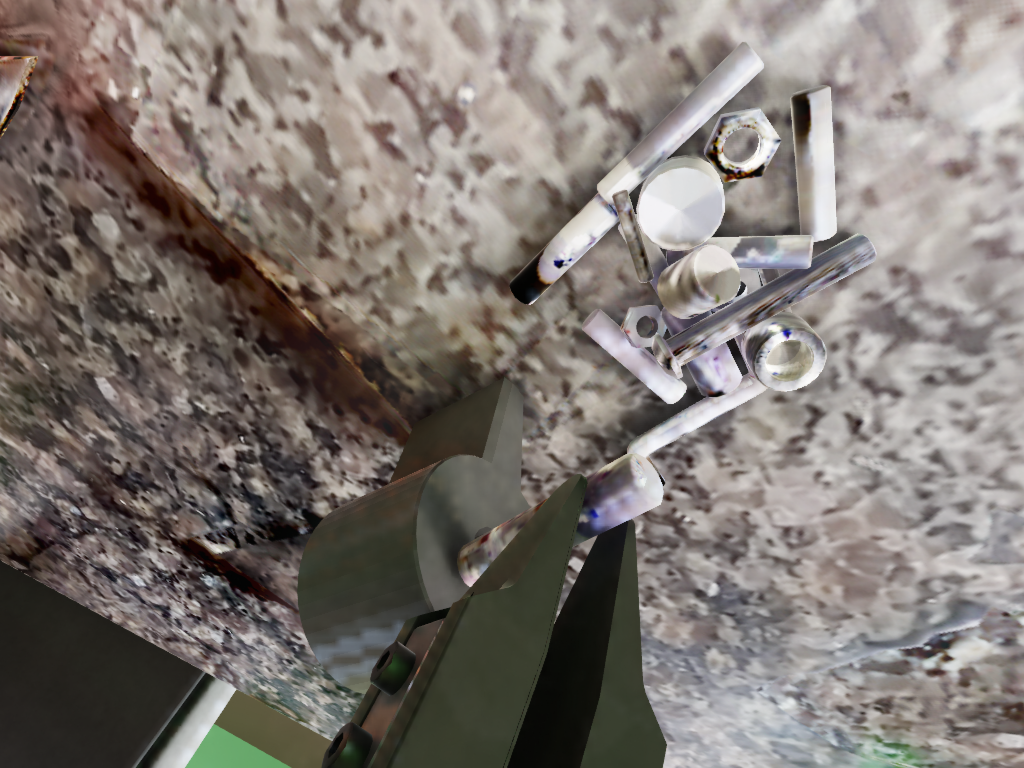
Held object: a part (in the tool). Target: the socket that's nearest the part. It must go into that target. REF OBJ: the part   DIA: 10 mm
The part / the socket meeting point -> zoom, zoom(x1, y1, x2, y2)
zoom(380, 500, 540, 660)
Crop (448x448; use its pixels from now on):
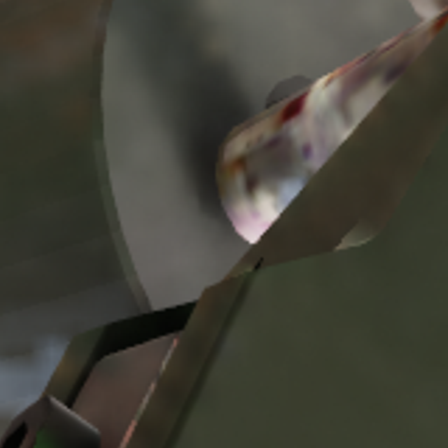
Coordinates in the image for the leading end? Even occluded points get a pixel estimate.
(261, 190)
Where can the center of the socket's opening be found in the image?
(312, 150)
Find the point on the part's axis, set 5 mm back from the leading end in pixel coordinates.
(305, 167)
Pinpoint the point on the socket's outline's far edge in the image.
(354, 137)
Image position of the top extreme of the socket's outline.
(290, 74)
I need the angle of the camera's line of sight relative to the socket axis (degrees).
53°
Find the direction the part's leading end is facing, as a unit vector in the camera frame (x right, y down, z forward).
[-0.69, 0.51, 0.52]
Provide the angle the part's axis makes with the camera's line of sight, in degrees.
46°
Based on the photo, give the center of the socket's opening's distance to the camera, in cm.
13.5 cm
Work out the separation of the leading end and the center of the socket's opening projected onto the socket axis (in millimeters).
1.6 mm
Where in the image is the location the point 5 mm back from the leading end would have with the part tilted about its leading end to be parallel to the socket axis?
(312, 174)
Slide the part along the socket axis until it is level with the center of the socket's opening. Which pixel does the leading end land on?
(244, 196)
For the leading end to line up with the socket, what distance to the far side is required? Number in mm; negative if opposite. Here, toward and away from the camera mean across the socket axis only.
9.6
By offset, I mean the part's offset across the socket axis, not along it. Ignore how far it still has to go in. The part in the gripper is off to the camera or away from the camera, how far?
To the camera, 9.6 mm.
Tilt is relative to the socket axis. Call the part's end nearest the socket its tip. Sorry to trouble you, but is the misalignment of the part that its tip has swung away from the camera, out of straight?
Yes
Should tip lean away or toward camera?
toward
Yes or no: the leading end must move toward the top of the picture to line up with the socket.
Yes
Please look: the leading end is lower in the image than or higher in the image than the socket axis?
Lower
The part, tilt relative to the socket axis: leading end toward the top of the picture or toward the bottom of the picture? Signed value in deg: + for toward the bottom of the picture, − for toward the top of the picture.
7
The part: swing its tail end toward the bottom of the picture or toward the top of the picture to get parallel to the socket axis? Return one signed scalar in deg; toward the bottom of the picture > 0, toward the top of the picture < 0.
7
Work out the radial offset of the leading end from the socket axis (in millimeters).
9.8 mm
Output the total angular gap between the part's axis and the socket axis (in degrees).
9°
